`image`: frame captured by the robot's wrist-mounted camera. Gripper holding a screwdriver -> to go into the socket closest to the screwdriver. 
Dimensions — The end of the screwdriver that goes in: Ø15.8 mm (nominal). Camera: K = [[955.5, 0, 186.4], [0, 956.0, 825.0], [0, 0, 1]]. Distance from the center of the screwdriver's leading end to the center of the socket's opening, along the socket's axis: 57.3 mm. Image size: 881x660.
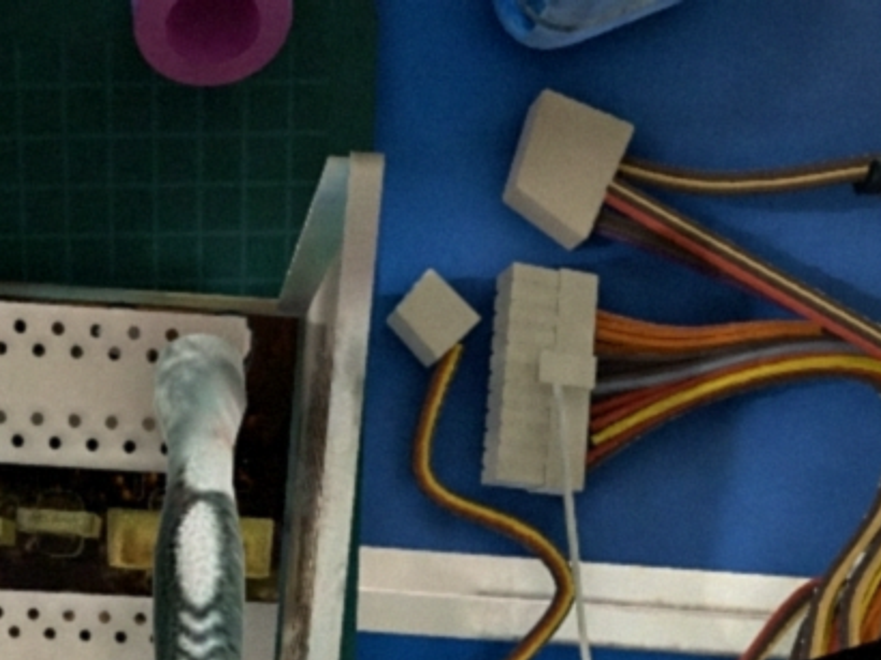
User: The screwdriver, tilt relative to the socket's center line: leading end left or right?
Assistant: right
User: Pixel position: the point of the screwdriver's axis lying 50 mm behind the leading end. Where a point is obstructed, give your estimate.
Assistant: (197, 629)
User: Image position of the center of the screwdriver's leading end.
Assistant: (200, 361)
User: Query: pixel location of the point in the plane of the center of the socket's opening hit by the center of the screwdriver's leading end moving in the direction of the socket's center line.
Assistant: (181, 27)
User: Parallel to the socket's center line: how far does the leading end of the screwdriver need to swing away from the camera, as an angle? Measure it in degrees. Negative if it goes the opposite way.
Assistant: -14
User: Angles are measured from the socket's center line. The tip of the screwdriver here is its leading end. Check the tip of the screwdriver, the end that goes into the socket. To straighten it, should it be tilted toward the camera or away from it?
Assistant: Toward the camera
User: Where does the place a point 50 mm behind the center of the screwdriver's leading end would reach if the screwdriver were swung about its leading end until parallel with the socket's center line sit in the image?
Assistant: (215, 649)
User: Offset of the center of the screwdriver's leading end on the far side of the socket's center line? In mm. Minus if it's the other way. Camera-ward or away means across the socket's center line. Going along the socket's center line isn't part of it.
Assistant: -0.5
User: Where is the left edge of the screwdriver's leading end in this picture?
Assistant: (156, 363)
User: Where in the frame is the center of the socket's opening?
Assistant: (212, 27)
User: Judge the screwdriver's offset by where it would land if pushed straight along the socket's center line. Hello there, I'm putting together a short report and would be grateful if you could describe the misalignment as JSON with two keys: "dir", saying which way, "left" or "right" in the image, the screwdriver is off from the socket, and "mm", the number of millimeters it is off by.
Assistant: {"dir": "left", "mm": 5.3}
